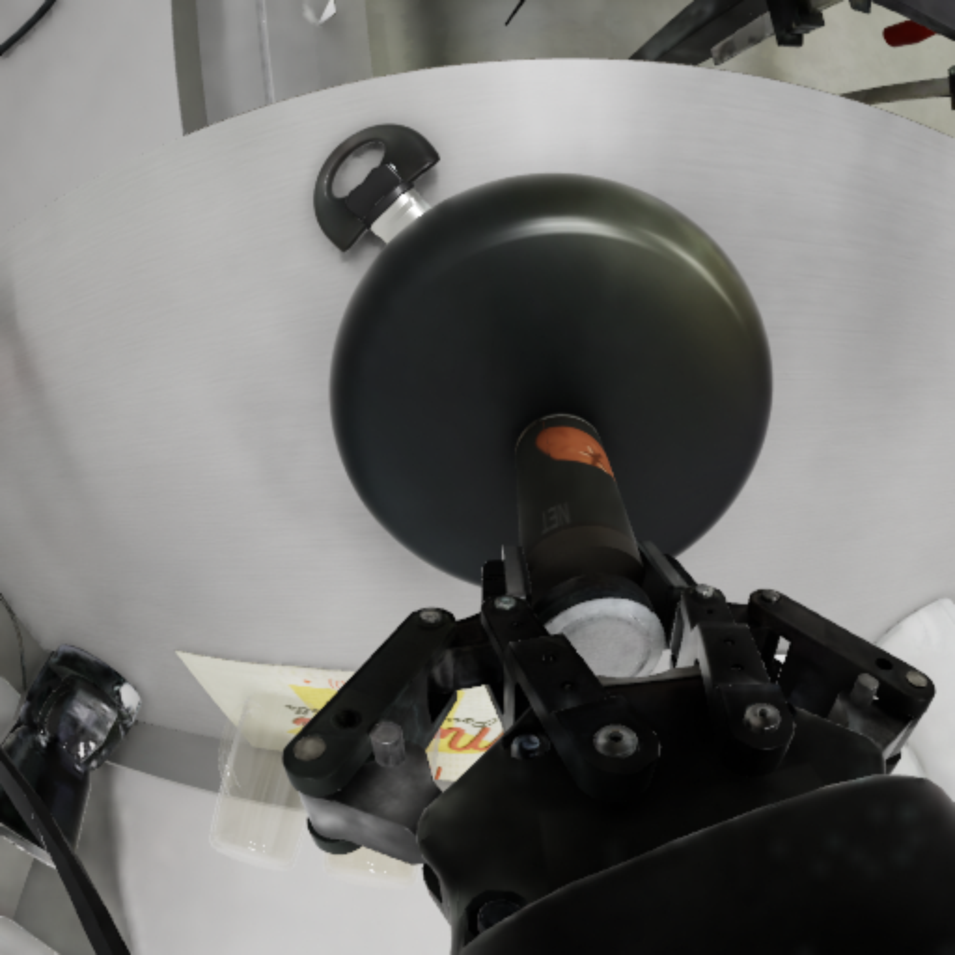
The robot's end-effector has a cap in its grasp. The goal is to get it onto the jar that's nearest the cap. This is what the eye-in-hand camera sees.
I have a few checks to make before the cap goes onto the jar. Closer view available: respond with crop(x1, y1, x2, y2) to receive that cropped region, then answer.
crop(460, 460, 710, 710)
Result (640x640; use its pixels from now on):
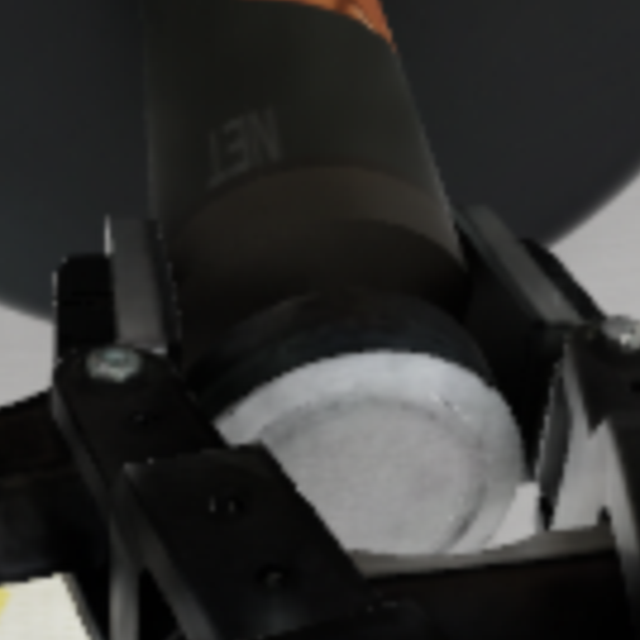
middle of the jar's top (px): (319, 340)
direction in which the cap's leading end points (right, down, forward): [-0.01, -0.37, 0.93]
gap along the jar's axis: 11.6 mm
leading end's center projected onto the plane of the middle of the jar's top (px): (316, 359)
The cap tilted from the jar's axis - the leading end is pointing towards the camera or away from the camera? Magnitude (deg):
10 degrees away
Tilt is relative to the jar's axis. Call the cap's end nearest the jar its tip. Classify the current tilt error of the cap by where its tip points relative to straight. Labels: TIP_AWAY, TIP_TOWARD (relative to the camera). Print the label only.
TIP_AWAY
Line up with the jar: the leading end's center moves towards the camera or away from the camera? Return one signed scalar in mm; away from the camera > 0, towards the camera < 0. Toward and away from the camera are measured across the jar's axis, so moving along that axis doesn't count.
-3.4
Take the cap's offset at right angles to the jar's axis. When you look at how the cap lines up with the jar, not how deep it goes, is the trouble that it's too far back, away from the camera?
Yes
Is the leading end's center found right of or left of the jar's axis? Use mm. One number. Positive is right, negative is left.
-0.8
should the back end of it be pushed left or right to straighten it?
left
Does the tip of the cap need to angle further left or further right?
Further right
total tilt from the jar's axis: 12 degrees
